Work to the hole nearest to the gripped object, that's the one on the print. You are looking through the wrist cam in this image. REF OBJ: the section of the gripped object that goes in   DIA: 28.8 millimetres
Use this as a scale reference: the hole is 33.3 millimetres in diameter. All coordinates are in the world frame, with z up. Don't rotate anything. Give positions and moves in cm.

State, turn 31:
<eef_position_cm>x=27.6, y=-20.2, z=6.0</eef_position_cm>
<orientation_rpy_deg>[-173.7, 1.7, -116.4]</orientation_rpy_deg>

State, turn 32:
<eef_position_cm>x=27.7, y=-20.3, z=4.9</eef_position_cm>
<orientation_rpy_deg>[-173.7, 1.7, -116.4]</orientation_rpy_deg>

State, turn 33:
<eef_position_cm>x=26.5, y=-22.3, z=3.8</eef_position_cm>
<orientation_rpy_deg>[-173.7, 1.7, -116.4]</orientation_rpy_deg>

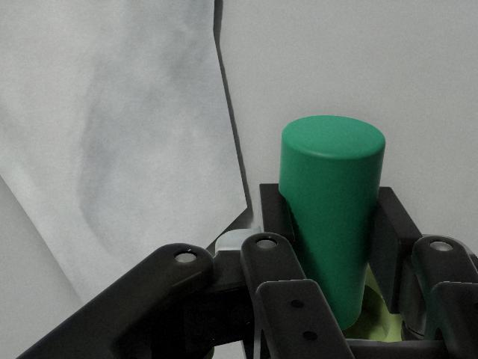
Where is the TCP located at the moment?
x=26.5, y=-22.3, z=3.8

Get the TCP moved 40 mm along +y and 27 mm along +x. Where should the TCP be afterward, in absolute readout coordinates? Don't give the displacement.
x=29.2, y=-18.3, z=3.8

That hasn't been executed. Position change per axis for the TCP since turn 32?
x=-1.2, y=-2.0, z=-1.1
